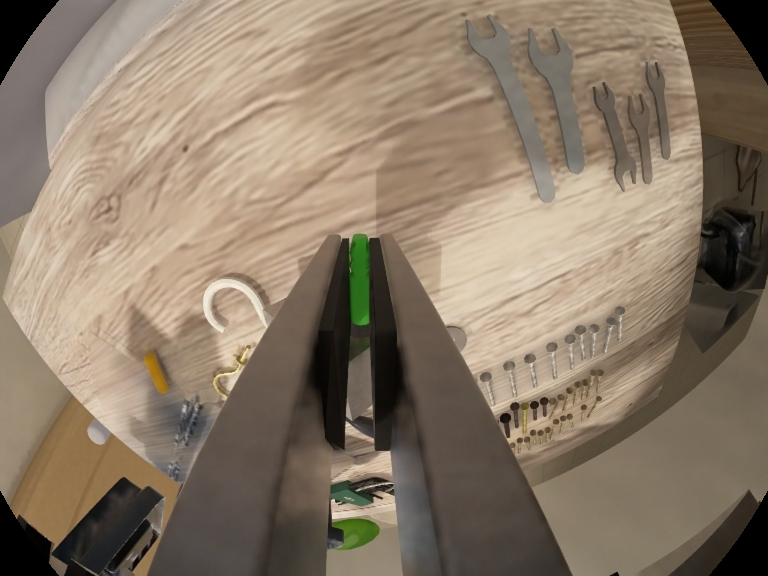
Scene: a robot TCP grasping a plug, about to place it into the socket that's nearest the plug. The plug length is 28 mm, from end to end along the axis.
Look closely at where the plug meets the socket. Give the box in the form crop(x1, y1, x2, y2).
crop(280, 200, 430, 350)
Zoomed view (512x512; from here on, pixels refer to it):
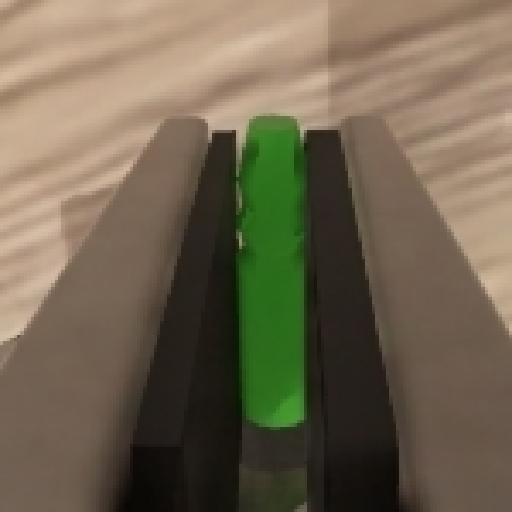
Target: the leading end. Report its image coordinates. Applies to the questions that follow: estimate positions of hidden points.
(276, 406)
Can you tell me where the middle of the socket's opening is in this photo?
(277, 443)
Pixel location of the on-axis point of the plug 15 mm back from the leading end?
(274, 264)
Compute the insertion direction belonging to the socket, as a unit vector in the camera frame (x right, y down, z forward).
[0.05, 0.87, 0.49]
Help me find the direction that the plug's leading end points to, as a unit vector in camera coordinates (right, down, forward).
[-0.03, 0.87, 0.50]
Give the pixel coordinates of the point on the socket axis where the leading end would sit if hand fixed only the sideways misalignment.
(273, 407)
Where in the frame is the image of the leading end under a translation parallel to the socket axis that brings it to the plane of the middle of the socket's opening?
(280, 442)
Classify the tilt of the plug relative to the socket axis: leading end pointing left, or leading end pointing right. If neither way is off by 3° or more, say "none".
left
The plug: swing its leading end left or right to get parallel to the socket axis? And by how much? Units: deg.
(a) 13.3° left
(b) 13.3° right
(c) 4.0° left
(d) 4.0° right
d
